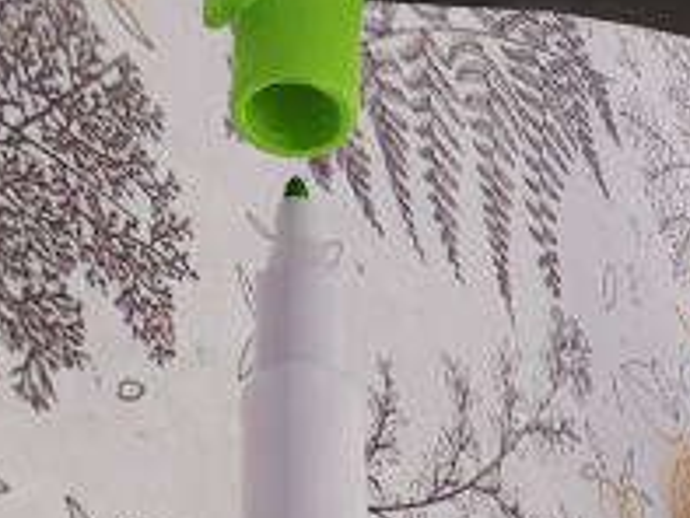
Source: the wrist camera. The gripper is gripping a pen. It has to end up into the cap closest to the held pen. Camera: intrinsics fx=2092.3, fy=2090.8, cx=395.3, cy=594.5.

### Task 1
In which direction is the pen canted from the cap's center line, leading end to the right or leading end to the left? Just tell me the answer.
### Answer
left

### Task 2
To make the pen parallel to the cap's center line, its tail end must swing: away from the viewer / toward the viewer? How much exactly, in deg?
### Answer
1° away

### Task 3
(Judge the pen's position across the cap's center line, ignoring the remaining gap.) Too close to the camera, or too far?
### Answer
Too far.
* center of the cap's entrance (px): [292, 116]
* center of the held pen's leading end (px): [295, 176]
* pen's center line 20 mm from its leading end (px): [300, 362]
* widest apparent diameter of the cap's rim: 96 px
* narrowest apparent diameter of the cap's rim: 65 px
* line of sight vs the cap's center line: 49°
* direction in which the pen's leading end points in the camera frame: [-0.04, -0.87, 0.49]
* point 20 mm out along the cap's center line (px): [280, 302]
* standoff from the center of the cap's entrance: 3 mm
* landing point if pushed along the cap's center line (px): [297, 149]
